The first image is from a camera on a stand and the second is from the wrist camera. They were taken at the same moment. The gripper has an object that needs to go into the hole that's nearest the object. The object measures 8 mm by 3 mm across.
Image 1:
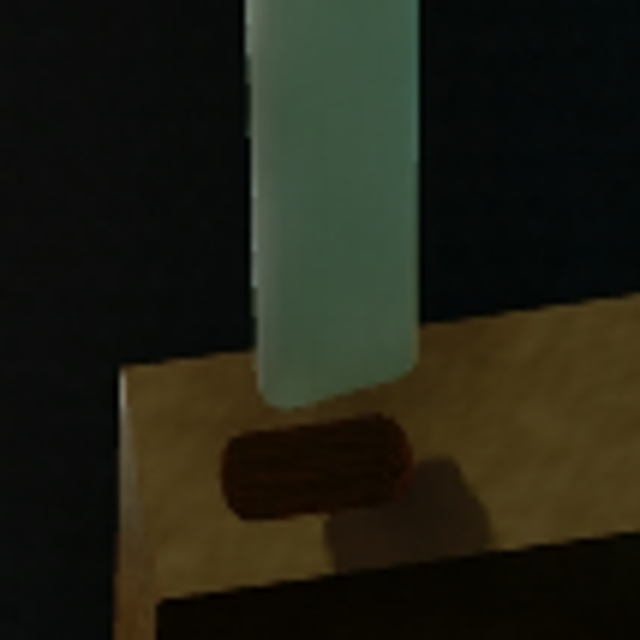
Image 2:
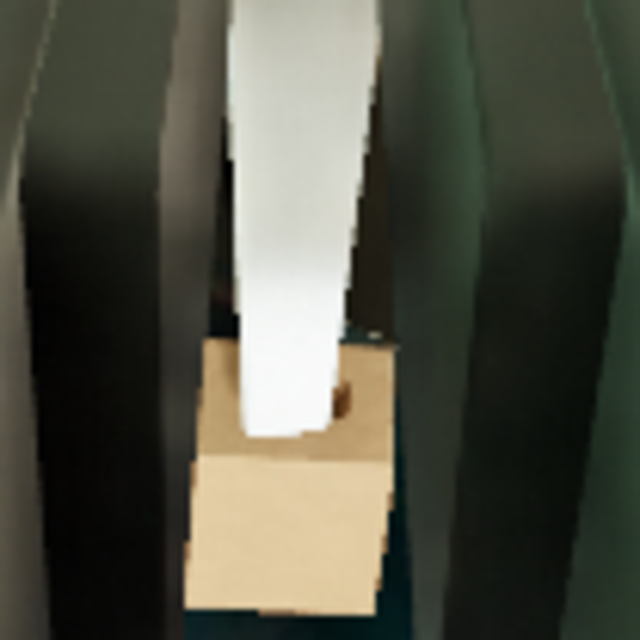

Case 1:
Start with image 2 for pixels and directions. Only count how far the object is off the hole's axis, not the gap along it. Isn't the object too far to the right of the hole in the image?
No
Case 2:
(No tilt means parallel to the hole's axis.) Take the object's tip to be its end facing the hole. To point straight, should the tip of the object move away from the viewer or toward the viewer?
toward
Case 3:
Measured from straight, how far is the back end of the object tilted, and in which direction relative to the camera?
15.4°, toward the camera
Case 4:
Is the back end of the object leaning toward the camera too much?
Yes
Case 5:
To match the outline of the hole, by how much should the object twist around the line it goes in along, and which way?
Clockwise, 9.4°.
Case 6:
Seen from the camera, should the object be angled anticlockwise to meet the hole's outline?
No
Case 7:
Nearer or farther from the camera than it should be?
nearer
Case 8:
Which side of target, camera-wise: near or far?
Near.
